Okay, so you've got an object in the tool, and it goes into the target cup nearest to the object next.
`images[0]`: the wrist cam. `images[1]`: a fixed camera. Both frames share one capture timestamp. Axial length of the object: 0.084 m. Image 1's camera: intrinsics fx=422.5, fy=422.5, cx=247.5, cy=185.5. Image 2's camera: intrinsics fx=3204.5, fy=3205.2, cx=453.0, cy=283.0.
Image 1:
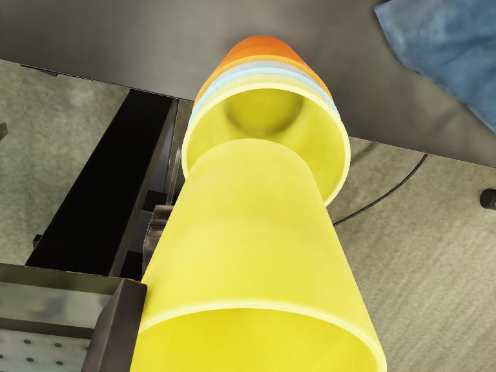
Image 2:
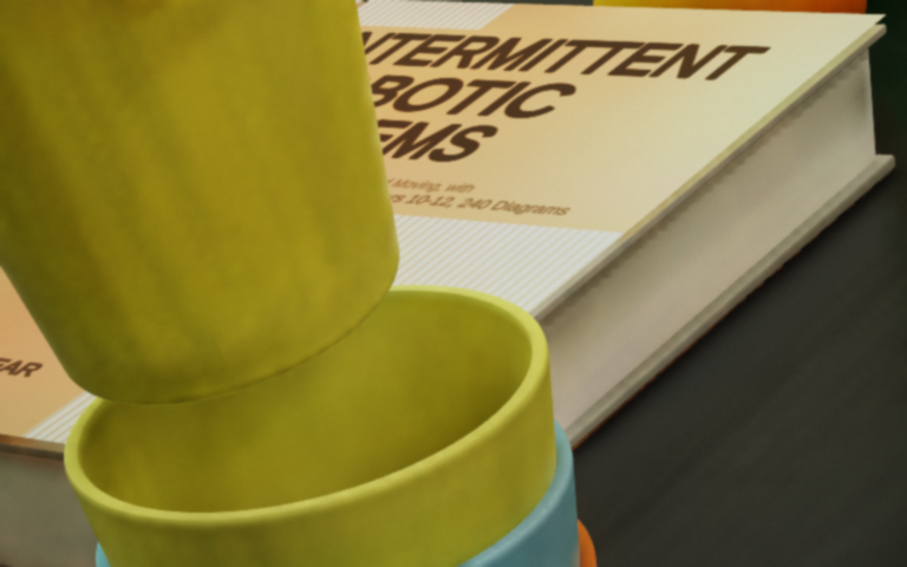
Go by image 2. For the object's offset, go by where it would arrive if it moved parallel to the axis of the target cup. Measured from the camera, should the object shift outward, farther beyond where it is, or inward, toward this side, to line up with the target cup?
Inward

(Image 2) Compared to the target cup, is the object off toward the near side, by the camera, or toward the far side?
Toward the far side, 2 mm.

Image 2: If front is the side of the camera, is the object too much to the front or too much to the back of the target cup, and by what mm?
Too much to the back, 2 mm.

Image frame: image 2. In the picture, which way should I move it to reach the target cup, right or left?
right

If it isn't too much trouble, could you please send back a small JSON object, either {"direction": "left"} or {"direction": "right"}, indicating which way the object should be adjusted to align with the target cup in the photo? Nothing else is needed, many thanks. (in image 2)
{"direction": "right"}

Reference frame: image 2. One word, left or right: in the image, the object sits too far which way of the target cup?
left

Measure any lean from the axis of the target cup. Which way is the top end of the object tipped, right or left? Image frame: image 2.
It's tipped left.

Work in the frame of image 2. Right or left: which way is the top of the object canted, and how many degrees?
Left, 4.8 degrees

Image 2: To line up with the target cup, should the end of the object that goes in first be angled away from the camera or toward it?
toward

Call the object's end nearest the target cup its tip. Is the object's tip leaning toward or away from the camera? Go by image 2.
It's leaning away from the camera.

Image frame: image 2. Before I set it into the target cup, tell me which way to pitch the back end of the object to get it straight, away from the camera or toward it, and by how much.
Away from the camera by 5.1°
